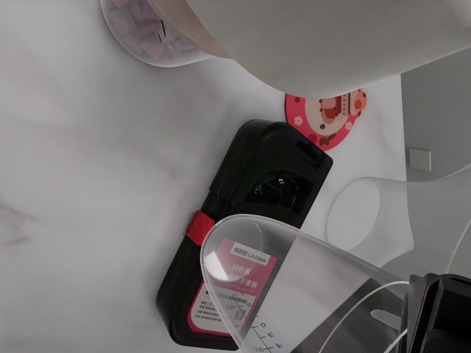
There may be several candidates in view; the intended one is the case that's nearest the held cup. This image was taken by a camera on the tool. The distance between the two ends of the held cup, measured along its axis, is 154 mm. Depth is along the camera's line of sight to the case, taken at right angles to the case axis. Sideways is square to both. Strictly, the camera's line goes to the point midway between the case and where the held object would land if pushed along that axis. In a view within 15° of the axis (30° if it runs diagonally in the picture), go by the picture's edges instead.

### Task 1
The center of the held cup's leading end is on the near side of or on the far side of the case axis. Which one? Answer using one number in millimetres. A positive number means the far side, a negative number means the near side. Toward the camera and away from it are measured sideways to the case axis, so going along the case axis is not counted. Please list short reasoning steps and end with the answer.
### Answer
Leading end at (233, 248), case at (254, 242)
Gap along the axis ≈ 5.2 mm
Pushed straight on, it lands at (230, 245)
Its miss has a component of 17.5 px to the near side
Scale that way ≈ 0.83 px/mm
Offset = 17.5 / 0.83 = 21.1 mm
Answer: -21.1

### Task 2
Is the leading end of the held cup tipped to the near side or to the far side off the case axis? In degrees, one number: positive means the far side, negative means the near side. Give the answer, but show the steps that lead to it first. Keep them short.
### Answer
If it were straight, the held cup would be seen about 42° from end-on
It's seen about 38° from end-on
Its rear end leans 42 - 38 = 4° to the near side, so its leading end points to the far side
Answer: +4
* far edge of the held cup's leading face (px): (254, 264)
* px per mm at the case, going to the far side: 0.8
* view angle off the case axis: 44°
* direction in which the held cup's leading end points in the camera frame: [-0.47, -0.20, 0.86]
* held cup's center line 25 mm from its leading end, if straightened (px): (249, 261)
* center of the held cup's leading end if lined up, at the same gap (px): (257, 244)
